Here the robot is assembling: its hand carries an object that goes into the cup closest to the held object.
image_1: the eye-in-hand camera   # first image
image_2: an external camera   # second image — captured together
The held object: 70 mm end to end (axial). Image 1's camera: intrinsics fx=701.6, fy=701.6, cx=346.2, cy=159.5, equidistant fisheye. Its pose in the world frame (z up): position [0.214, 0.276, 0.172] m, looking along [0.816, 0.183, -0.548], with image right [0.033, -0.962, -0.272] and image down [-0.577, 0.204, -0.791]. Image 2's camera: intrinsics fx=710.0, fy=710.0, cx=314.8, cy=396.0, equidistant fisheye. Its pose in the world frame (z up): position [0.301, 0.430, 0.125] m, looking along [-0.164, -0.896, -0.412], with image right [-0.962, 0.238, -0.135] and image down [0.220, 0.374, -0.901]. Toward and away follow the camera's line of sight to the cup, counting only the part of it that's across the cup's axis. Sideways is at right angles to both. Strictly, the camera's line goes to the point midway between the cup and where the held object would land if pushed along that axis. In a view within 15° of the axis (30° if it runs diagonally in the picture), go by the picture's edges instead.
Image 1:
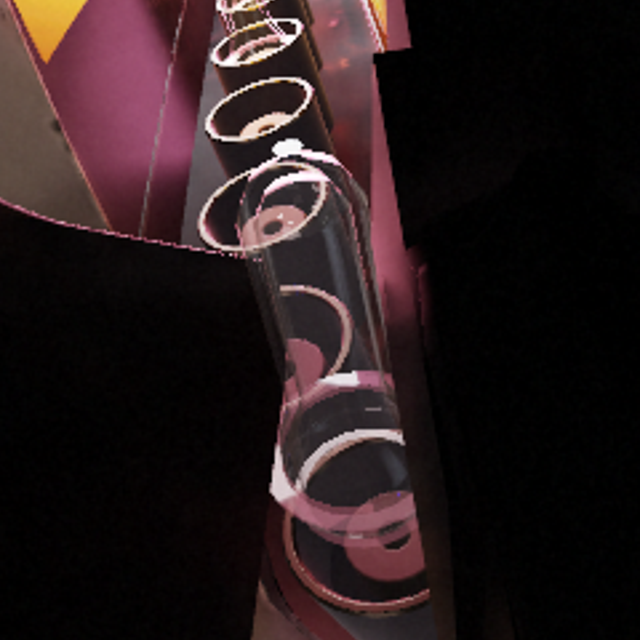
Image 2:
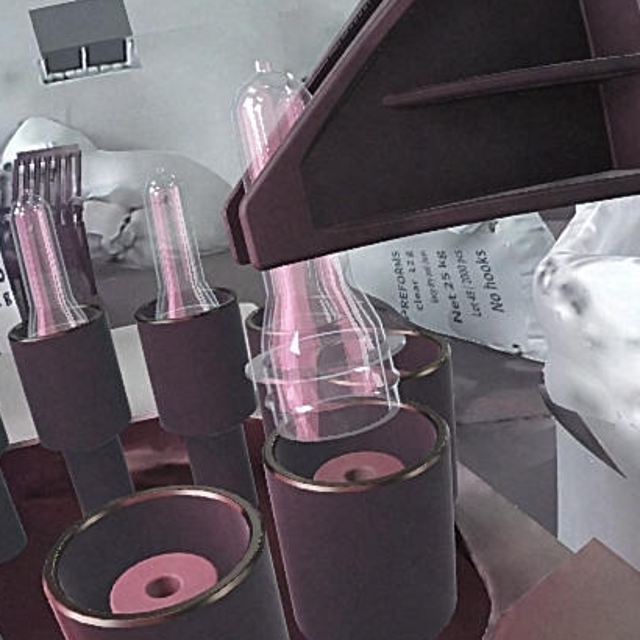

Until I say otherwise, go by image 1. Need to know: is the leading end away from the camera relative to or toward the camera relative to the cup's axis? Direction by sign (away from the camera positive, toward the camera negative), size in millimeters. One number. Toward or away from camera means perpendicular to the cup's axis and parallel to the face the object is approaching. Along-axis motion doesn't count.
3.6
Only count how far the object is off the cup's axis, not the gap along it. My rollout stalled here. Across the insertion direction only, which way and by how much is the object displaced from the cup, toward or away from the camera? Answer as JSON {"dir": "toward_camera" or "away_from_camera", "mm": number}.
{"dir": "away_from_camera", "mm": 3.6}
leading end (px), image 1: (365, 485)
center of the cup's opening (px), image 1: (382, 515)
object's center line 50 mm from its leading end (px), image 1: (316, 282)
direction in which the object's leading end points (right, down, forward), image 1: [0.14, 0.83, 0.53]
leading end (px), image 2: (337, 415)
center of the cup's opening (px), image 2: (354, 436)
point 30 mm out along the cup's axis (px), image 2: (336, 297)
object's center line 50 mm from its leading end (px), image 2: (284, 164)
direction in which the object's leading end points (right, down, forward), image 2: [0.20, 0.93, 0.30]
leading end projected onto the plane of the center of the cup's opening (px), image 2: (341, 443)
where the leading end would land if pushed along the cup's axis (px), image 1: (374, 501)
